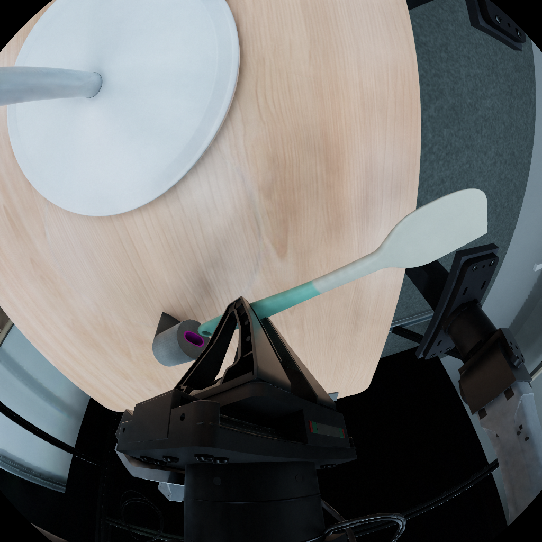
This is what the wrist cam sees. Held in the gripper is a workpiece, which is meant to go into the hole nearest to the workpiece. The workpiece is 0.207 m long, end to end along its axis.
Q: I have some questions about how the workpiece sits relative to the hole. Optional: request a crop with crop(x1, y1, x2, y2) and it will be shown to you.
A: crop(170, 290, 270, 390)
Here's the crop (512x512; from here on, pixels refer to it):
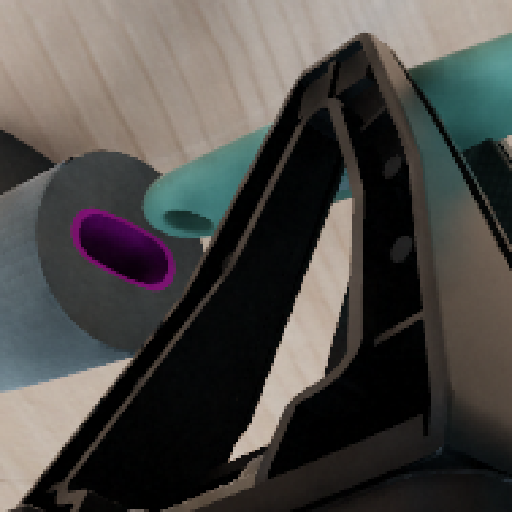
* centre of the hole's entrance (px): (124, 249)
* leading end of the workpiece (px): (158, 218)
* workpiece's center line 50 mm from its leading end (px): (391, 129)
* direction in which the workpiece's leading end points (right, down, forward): [-0.78, 0.39, 0.48]
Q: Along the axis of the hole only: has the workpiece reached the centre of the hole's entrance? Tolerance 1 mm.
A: no
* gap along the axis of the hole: 15 mm
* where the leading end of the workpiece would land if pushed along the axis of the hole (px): (107, 239)
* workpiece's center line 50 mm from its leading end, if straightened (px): (384, 119)
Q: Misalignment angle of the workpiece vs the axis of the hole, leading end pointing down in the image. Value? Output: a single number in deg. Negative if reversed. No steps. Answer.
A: -2
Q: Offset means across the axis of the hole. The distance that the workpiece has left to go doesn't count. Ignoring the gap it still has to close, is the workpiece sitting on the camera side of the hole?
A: Yes
